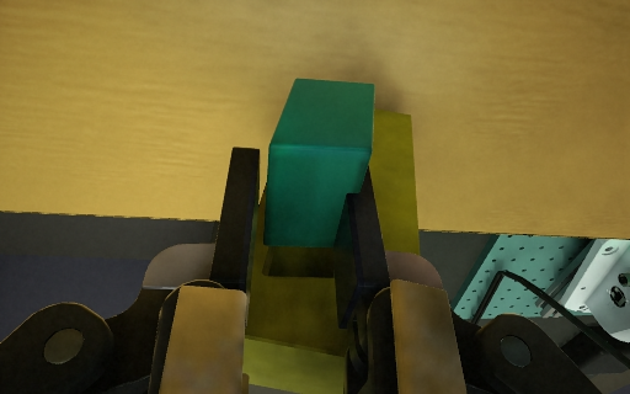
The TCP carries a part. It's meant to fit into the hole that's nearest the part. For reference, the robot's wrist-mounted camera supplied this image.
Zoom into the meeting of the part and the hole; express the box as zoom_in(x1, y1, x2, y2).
zoom_in(90, 40, 420, 370)
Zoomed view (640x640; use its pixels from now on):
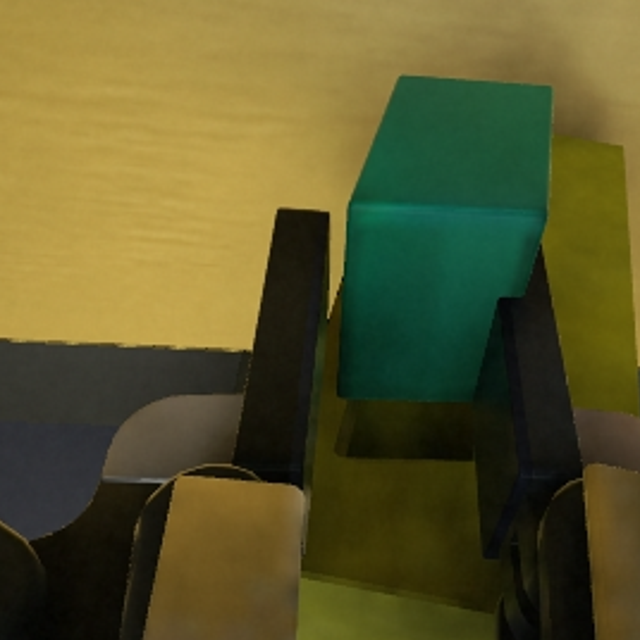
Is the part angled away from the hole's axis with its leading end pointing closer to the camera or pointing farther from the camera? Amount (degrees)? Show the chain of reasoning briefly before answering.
Leading end at [430, 326]
30 mm back along its center line: [453, 160]
If it were straight, that would be at [455, 167]
The difference has a component of 6.8 px farther from the camera
At about 4.68 px/mm, that's 6.8 / 4.68 = 1.5 mm
Its tail end leans asin(1.5 / 30) = 3° that way, so its leading end points closer to the camera
Answer: closer, 3°
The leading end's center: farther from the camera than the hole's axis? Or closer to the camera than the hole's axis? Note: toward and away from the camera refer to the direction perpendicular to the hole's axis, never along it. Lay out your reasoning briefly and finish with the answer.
Leading end at [430, 326], hole at [423, 378]
Gap along the axis ≈ 16.6 mm
Pushed straight in, it lands at [419, 390]
Its miss has a component of 12.3 px closer to the camera
Scale that way ≈ 4.64 px/mm
Offset = 12.3 / 4.64 = 2.7 mm
Answer: closer
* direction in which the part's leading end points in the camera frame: [-0.10, 0.72, 0.69]
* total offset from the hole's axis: 2.6 mm
